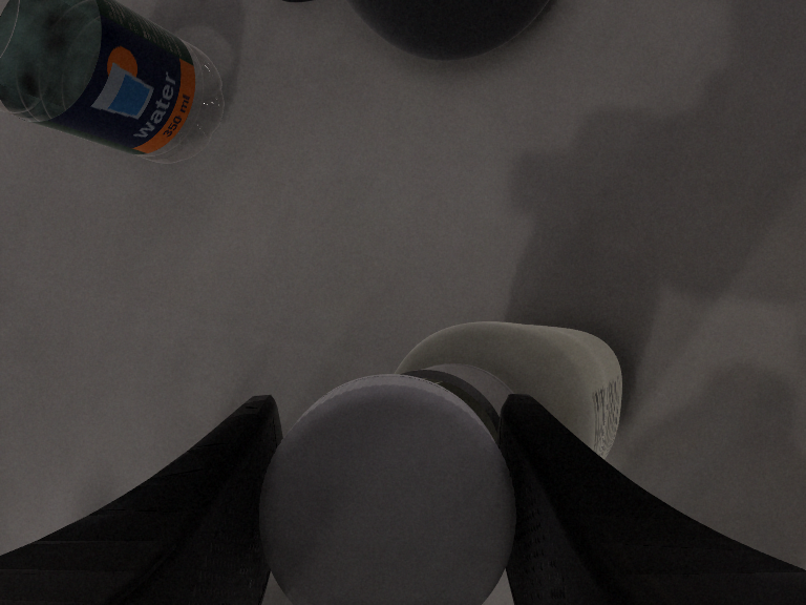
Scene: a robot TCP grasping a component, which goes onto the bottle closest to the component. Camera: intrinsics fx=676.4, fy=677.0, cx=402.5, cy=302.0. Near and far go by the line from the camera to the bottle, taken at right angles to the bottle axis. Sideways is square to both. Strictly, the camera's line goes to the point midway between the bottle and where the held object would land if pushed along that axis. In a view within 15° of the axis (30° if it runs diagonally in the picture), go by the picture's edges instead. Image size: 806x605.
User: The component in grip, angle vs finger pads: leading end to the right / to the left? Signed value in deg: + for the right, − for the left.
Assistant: 0
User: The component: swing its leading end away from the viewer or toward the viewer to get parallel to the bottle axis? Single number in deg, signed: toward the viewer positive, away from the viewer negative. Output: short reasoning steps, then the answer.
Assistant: Leading end at x=389, y=487
10 mm back along its center line: x=388, y=503
If it were straight, that would be at x=364, y=501
The difference has a component of 18.3 px toward the viewer
At about 5.7 px/mm, that's 18.3 / 5.7 = 3.2 mm
Its rear end leans asin(3.2 / 10) = 19° that way, so its leading end points away from the viewer
So: 19
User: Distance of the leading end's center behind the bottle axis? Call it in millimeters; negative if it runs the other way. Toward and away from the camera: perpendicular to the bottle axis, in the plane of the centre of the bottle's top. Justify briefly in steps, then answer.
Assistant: Leading end at x=389, y=487, bottle at x=426, y=455
Gap along the axis ≈ 16.8 mm
Pushed straight on, it lands at x=424, y=469
Its miss has a component of 8.4 px away from the viewer
Scale that way ≈ 4.75 px/mm
Offset = 8.4 / 4.75 = 1.8 mm
So: 1.8
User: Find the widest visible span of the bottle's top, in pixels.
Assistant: 176 px
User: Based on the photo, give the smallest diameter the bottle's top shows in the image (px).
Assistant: 158 px
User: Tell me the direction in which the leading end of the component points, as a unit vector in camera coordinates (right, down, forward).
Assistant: [0.00, 0.03, 1.00]
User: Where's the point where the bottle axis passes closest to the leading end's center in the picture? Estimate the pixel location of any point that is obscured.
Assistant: x=392, y=472
